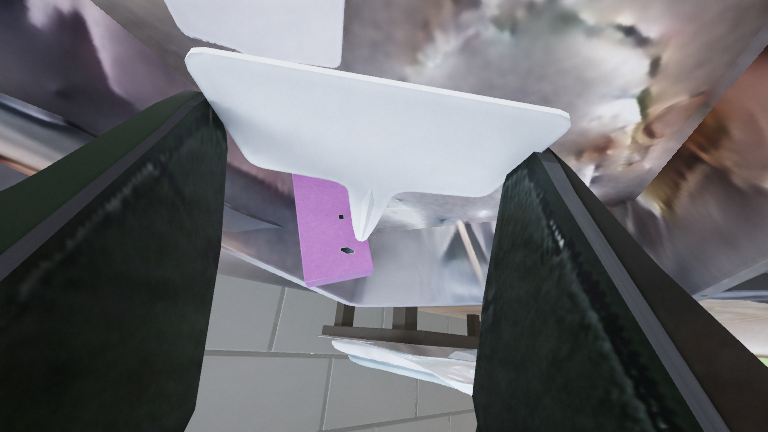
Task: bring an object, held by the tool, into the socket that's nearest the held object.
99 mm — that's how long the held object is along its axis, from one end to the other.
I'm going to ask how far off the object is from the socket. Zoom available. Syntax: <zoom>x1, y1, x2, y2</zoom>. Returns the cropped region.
<zoom>320, 190, 420, 290</zoom>
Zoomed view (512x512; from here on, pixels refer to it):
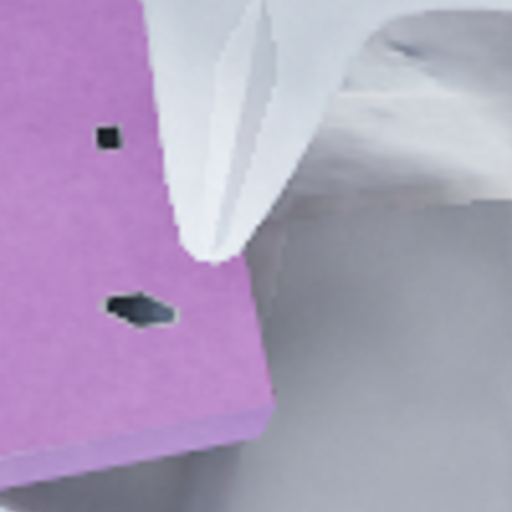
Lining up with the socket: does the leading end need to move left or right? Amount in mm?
6.2 mm left
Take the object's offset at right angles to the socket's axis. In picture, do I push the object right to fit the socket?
No
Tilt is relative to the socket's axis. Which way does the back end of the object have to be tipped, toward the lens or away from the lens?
Away from the lens
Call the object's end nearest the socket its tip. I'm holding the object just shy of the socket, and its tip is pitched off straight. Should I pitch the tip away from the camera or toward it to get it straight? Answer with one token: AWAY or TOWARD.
TOWARD
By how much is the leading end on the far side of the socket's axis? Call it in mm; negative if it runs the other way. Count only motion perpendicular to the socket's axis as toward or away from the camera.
-0.5
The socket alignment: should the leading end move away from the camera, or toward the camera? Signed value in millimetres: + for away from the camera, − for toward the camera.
0.5
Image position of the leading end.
(208, 256)
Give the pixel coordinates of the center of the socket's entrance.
(140, 309)
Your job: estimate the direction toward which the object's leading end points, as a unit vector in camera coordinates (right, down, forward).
[-0.13, 0.33, 0.94]
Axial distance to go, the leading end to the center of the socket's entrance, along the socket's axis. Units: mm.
23.3 mm
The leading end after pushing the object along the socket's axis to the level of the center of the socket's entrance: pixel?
(194, 321)
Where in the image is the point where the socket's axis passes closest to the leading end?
(145, 242)
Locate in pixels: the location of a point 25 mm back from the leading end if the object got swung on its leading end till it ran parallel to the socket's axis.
(229, 158)
